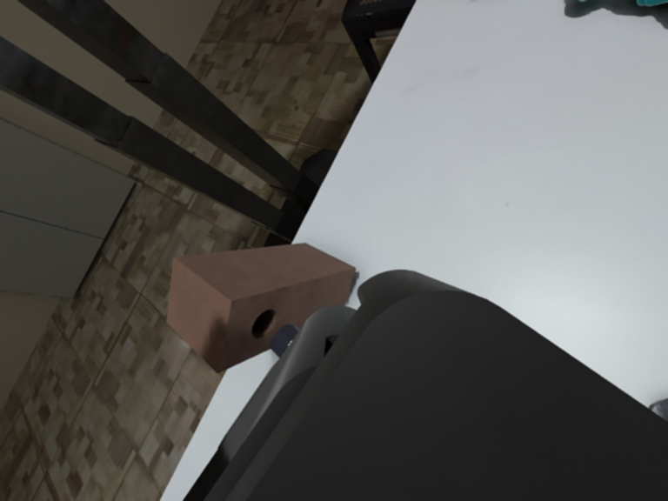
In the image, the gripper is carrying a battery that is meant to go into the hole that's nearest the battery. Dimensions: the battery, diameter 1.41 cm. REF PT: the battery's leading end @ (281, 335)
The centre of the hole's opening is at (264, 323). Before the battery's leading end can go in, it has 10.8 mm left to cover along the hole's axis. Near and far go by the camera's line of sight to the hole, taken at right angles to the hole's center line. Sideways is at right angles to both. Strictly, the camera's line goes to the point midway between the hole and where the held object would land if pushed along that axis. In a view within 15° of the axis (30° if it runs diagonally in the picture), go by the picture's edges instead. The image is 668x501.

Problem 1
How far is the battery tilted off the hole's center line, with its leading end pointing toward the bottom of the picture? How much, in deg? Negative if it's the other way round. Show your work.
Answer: Leading end at (281, 335)
10 mm back along its center line: (296, 350)
If it were straight, that would be at (297, 347)
The difference has a component of 3.1 px toward the bottom of the picture
At about 2.48 px/mm, that's 3.1 / 2.48 = 1.2 mm
Its rear end leans asin(1.2 / 10) = 7° that way, so its leading end points toward the top of the picture
=> -7
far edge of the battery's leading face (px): (287, 339)
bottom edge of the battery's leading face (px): (270, 348)
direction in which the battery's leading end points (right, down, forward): [-0.71, -0.51, 0.48]
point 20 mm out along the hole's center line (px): (295, 347)
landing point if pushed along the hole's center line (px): (265, 323)
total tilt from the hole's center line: 9°
